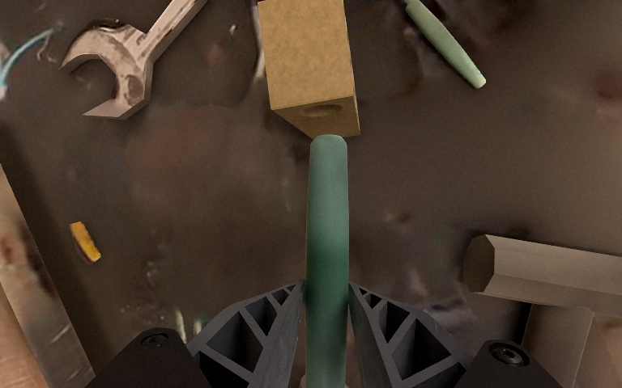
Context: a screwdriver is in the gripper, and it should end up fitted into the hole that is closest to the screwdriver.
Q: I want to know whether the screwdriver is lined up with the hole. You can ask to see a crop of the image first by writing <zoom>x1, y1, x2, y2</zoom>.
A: <zoom>220, 80, 440, 300</zoom>
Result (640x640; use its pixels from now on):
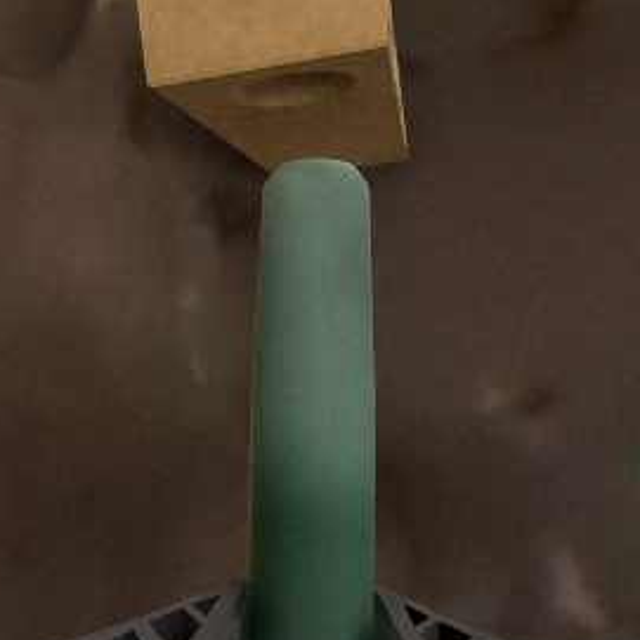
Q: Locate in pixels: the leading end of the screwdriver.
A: (316, 162)
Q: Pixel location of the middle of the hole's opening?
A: (292, 90)
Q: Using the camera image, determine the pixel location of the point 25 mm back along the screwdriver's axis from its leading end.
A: (312, 350)
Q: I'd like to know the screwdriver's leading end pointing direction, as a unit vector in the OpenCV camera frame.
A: [0.02, -1.00, 0.09]
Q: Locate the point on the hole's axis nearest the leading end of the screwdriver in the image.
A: (301, 162)
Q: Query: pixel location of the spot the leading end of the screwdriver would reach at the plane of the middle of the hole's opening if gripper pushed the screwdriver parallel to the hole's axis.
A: (307, 91)
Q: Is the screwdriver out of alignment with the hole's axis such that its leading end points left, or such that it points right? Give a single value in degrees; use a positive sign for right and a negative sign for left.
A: 8
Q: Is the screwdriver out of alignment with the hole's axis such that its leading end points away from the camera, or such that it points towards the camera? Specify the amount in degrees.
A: 8° away
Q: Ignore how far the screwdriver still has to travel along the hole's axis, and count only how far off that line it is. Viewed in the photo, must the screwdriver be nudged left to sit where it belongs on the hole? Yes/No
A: Yes
